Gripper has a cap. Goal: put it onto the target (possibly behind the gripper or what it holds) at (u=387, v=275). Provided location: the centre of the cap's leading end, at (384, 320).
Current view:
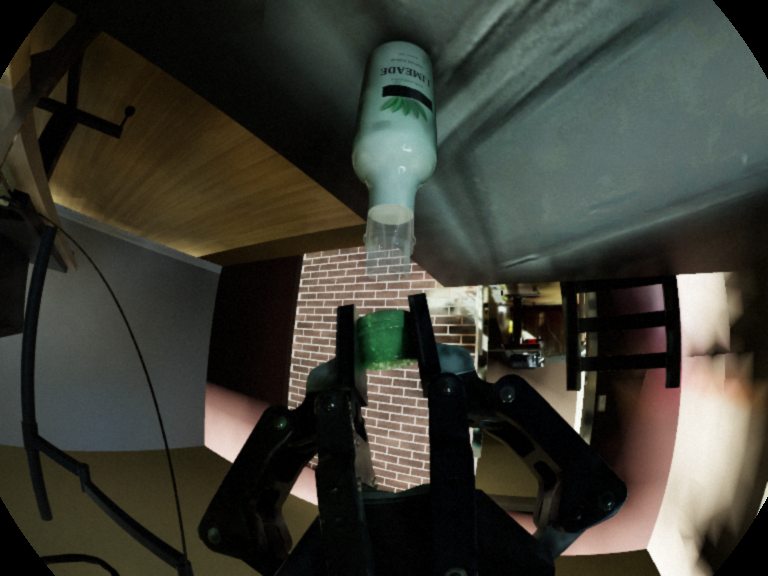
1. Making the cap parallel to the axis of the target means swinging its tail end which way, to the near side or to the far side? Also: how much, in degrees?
far side, 12°
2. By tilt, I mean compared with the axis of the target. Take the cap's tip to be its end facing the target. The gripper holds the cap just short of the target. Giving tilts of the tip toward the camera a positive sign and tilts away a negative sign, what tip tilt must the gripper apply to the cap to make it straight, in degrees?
+12°
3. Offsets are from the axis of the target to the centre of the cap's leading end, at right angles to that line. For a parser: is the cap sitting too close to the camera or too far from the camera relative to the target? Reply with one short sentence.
It is too close to the camera.
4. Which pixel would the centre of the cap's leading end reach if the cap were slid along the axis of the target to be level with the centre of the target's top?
(387, 270)
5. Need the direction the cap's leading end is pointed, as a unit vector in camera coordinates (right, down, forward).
[-0.14, -0.90, 0.41]
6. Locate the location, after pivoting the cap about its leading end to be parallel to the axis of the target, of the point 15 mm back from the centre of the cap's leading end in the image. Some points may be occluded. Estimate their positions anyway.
(382, 355)
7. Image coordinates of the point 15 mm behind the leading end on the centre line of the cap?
(389, 354)
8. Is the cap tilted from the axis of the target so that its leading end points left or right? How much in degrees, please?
left, 11°
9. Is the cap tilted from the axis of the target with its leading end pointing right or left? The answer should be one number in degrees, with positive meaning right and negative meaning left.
-11
